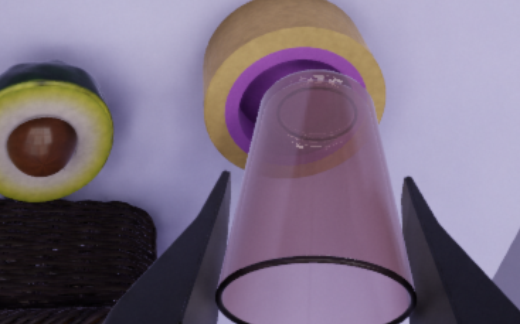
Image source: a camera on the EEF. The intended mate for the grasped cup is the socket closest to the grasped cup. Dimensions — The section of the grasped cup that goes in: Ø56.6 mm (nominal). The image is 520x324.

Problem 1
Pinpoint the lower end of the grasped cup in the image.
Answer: (317, 106)
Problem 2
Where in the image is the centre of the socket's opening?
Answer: (297, 110)
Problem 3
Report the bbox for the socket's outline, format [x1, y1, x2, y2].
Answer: [238, 59, 354, 155]
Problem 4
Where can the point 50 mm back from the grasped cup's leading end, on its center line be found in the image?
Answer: (316, 196)
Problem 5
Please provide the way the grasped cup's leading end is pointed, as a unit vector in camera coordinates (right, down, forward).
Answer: [0.02, -0.71, 0.70]
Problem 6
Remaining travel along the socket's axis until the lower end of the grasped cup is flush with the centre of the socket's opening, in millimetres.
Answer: 7 mm
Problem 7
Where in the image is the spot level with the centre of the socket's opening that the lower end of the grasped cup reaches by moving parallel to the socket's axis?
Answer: (314, 97)
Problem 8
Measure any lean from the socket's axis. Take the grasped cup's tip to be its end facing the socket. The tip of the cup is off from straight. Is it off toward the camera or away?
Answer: toward
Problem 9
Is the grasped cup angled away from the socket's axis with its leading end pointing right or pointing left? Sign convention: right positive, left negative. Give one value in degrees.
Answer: 14
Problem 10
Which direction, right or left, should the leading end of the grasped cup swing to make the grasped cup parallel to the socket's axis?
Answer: left
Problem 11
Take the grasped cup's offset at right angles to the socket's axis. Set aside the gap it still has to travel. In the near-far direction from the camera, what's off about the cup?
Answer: It's too near the camera.
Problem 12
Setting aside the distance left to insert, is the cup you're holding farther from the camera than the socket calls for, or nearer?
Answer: Nearer
